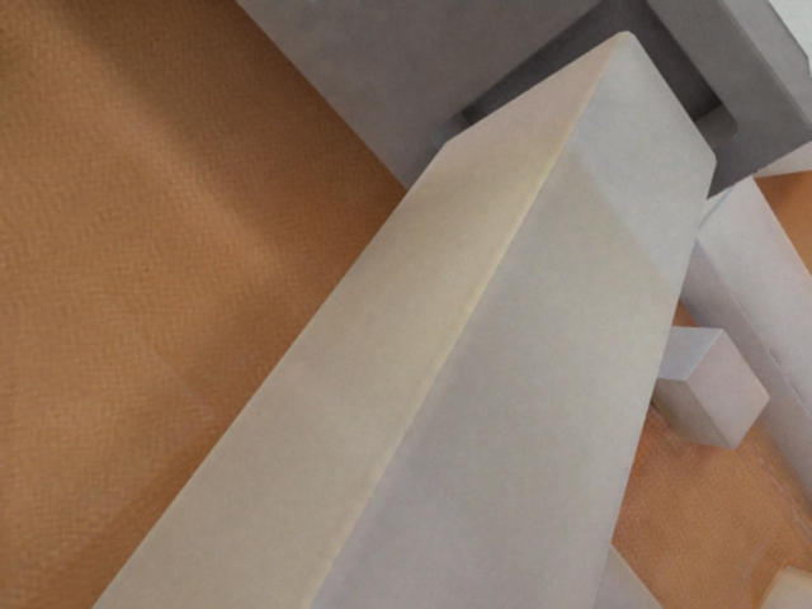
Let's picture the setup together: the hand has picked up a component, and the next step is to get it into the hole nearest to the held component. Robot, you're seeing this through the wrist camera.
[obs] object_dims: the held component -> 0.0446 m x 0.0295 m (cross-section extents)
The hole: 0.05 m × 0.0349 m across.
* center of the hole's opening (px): [575, 134]
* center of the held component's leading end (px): [573, 150]
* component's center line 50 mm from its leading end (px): [489, 308]
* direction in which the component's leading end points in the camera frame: [0.38, -0.59, 0.71]
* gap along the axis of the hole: 5.7 mm
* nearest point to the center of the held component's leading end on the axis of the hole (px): [571, 146]
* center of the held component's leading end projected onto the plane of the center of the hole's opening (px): [578, 137]
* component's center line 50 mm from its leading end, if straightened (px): [521, 298]
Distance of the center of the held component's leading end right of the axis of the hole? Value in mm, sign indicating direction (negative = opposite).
0.7
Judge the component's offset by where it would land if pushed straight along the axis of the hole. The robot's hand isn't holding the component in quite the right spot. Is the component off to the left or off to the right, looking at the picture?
It's off to the right.
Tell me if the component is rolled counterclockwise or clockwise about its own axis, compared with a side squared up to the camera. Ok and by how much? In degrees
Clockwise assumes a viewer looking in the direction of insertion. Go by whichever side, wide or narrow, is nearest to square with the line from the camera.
clockwise, 30 degrees
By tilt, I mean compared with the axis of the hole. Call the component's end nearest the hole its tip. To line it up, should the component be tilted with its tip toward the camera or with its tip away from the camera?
Tilt it 4° with its tip away from the camera.
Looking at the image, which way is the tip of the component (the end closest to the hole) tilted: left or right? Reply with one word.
right
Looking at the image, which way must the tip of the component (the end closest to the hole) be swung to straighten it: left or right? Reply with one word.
left
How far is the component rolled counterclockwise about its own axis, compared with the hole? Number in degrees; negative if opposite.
-3
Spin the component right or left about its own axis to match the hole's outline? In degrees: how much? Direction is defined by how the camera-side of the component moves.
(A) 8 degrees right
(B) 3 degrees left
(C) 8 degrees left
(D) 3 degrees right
B
